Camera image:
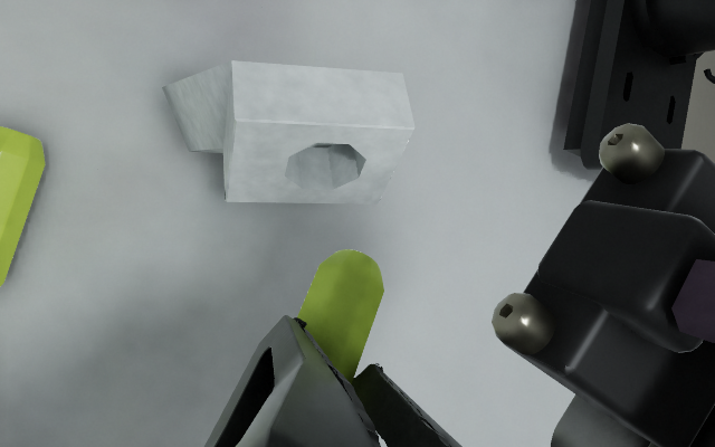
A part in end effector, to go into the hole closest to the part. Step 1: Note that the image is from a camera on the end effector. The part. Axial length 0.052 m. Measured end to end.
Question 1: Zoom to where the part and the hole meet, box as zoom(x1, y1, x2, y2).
zoom(140, 0, 500, 360)
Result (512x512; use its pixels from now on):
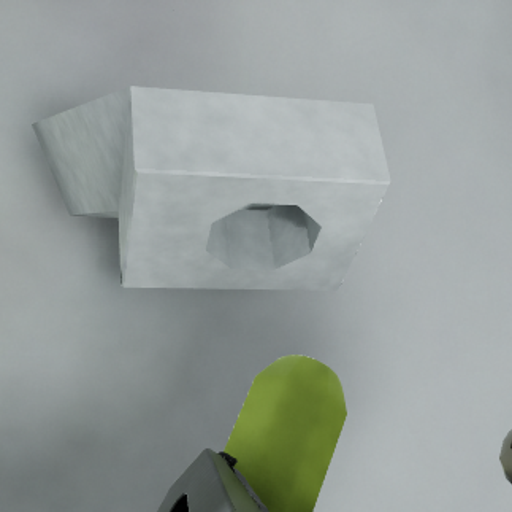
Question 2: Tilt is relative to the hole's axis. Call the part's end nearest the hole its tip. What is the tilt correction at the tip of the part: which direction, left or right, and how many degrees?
Left, 26°
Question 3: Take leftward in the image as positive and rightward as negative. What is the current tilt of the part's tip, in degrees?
-26°
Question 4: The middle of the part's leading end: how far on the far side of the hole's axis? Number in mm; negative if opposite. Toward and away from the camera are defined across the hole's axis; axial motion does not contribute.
1.2
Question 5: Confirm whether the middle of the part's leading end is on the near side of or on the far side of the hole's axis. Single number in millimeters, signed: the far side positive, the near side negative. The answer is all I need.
1.2
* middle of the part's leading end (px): (308, 373)
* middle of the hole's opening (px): (263, 238)
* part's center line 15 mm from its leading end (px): (282, 439)
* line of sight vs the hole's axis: 55°
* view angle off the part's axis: 62°
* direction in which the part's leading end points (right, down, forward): [0.32, -0.79, 0.52]
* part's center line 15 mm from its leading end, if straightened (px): (319, 444)
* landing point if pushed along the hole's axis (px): (288, 238)
